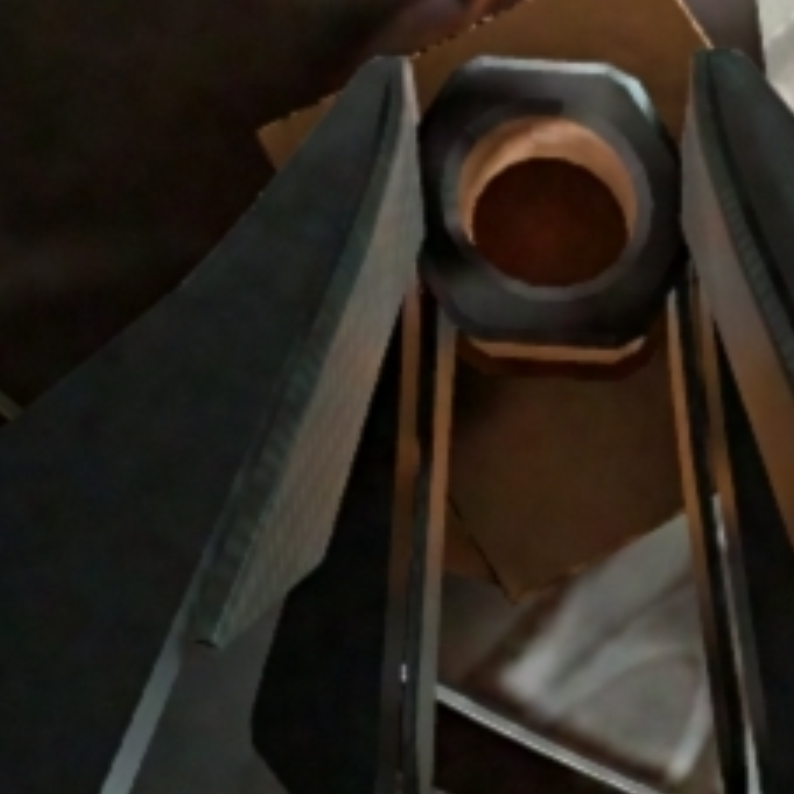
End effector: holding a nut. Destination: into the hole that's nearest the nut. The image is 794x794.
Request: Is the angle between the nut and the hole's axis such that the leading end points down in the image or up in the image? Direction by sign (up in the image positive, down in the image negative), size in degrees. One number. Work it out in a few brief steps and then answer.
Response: Leading end at (549, 234)
10 mm back along its center line: (548, 211)
If it were straight, that would be at (548, 205)
The difference has a component of 6.3 px down in the image
At about 12.97 px/mm, that's 6.3 / 12.97 = 0.5 mm
Its tail end leans asin(0.5 / 10) = 3° that way, so its leading end points up in the image
Answer: +3
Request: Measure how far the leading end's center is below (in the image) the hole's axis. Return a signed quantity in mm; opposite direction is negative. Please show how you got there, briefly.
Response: Leading end at (549, 234), hole at (551, 241)
Gap along the axis ≈ 1.2 mm
Pushed straight in, it lands at (549, 237)
Its miss has a component of 4.9 px up in the image
Scale that way ≈ 11.74 px/mm
Offset = 4.9 / 11.74 = 0.4 mm
Answer: -0.4
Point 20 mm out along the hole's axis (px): (548, 181)
